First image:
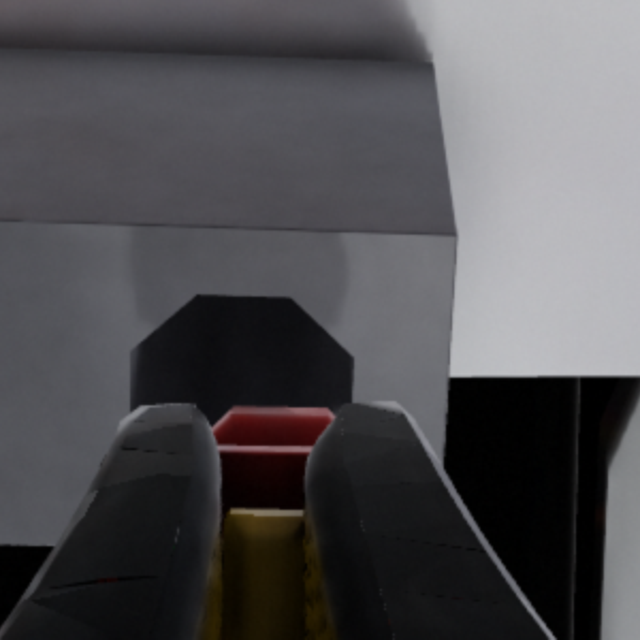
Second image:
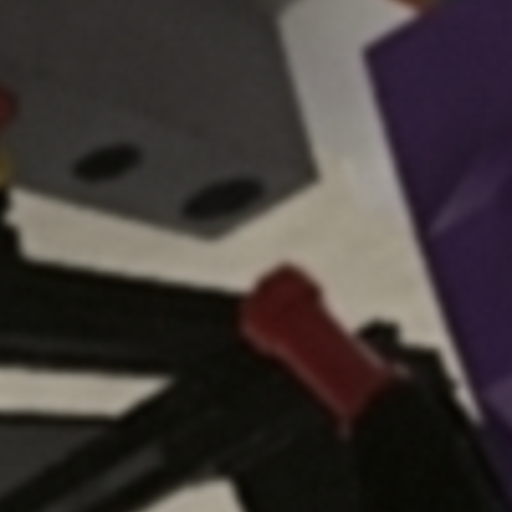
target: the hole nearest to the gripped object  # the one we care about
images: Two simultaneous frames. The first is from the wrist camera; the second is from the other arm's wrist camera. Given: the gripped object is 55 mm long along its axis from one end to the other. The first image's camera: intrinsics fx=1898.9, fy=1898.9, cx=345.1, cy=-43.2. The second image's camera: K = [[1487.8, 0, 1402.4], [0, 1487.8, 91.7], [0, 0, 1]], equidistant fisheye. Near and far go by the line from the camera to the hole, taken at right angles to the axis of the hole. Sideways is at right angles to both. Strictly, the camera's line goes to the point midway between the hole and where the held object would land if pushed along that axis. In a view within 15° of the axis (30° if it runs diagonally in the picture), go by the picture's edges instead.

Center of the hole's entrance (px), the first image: (241, 395)
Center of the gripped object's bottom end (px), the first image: (278, 521)
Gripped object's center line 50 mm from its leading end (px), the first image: (266, 635)
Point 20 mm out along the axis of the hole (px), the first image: (231, 518)
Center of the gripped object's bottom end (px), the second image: (270, 294)
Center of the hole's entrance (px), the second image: (223, 199)
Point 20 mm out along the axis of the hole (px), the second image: (247, 280)
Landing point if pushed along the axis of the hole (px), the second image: (241, 197)
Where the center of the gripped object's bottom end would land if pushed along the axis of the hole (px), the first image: (284, 372)

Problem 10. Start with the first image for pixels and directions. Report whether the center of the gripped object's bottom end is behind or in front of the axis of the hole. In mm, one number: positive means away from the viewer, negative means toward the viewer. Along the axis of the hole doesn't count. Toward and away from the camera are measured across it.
-3

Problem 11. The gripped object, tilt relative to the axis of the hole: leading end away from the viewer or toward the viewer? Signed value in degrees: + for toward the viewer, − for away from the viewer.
-28

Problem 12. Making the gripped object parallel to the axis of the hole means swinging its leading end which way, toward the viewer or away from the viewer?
Toward

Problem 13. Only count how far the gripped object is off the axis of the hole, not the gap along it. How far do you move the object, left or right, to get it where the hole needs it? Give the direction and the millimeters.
4 mm left

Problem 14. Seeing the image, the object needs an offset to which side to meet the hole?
The left

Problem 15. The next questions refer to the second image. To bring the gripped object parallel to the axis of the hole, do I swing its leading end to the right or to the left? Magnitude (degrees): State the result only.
Right, 24°

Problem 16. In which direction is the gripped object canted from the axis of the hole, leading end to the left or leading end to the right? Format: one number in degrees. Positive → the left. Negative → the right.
24
